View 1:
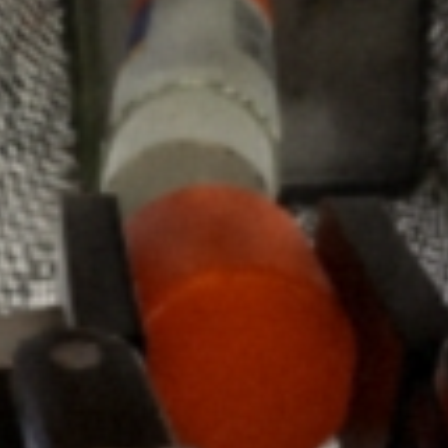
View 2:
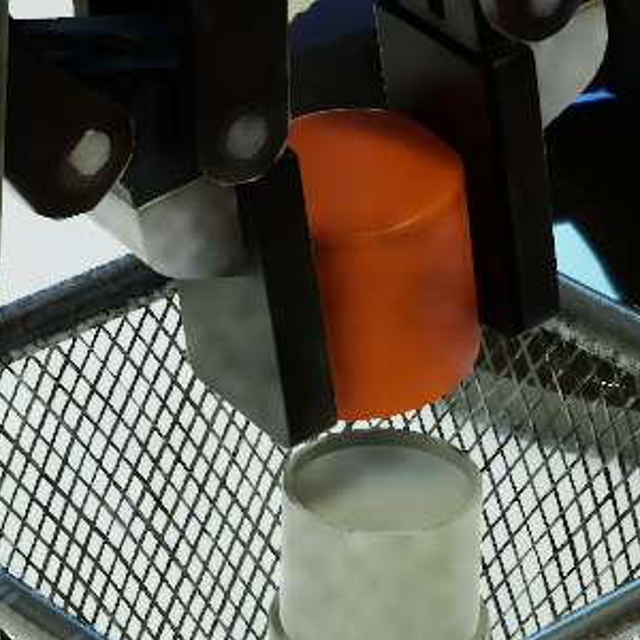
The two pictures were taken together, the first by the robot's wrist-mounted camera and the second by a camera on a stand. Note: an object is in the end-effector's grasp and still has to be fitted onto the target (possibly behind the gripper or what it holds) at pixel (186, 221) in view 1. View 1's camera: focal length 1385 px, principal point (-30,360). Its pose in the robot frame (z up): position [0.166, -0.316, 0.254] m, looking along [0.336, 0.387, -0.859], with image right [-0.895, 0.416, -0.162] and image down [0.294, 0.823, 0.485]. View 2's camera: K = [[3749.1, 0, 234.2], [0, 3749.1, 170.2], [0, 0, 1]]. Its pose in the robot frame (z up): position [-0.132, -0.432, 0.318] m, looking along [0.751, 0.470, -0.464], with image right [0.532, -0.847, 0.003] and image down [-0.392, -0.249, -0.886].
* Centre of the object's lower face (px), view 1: (204,288)
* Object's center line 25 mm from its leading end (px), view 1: (237,383)
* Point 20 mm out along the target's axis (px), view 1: (181,286)
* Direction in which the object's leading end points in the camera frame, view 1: [0.01, -0.46, 0.89]
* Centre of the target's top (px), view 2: (382,480)
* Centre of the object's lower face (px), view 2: (362,348)
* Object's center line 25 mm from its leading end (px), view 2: (343,172)
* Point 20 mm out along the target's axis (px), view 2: (386,334)
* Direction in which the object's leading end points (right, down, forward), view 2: [0.11, 0.82, 0.56]
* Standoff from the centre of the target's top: 18.6 mm
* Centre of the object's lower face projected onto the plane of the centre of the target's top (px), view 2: (359,484)
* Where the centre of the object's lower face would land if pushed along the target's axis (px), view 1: (206,228)
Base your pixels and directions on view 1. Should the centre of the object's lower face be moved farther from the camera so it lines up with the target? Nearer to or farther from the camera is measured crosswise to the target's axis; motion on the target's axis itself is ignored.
No
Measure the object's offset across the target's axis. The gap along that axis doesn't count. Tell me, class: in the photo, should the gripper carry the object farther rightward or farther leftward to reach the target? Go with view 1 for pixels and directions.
It should carry it farther leftward.
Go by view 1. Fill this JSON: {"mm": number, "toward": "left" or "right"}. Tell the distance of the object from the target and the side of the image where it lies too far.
{"mm": 2.8, "toward": "right"}
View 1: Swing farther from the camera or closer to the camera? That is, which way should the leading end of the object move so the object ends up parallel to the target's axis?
Closer
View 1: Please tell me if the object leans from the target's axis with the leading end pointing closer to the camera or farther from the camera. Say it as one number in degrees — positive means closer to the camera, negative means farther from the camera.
-2
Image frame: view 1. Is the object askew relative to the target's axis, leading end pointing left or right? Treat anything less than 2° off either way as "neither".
Left
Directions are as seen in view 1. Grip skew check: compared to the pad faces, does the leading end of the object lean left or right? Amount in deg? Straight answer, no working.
0°
